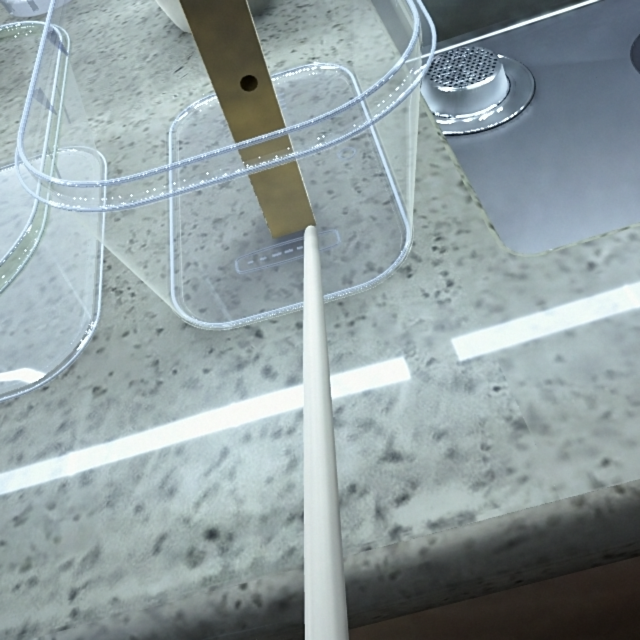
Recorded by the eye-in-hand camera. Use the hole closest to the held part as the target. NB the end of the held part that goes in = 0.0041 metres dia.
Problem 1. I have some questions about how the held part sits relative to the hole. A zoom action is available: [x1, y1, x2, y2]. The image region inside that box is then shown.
[180, 30, 540, 390]
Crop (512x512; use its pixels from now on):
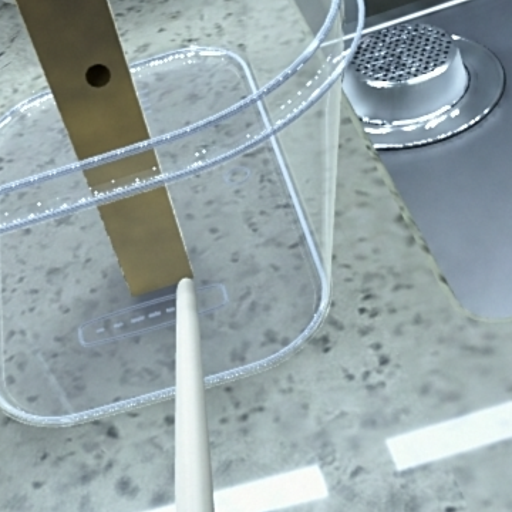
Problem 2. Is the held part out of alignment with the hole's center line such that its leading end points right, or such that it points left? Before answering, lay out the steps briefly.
Leading end at (186, 282)
50 mm back along its center line: (193, 465)
If it were straight, that would be at (246, 492)
The difference has a component of 44.4 px left
At about 6.63 px/mm, that's 44.4 / 6.63 = 6.7 mm
Its back end leans asin(6.7 / 50) = 8° that way, so its leading end points right
Final answer: Right
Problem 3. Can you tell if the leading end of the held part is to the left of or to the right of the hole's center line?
Right
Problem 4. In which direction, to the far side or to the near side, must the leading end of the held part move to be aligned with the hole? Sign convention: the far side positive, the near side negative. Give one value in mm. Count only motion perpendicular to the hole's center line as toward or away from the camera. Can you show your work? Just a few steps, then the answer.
Leading end at (186, 282), hole at (98, 75)
Gap along the axis ≈ 61.9 mm
Pushed straight in, it lands at (136, 109)
Its miss has a component of 42.7 px to the far side
Scale that way ≈ 4.03 px/mm
Offset = 42.7 / 4.03 = 10.6 mm
Final answer: -10.6
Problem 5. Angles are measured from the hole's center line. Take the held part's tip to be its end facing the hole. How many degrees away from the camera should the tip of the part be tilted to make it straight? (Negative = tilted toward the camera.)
-10°
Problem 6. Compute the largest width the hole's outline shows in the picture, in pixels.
25 px
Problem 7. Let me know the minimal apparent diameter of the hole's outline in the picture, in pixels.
23 px
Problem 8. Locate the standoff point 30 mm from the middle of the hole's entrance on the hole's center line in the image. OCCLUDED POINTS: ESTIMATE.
(116, 150)
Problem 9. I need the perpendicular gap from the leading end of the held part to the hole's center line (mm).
12.4 mm
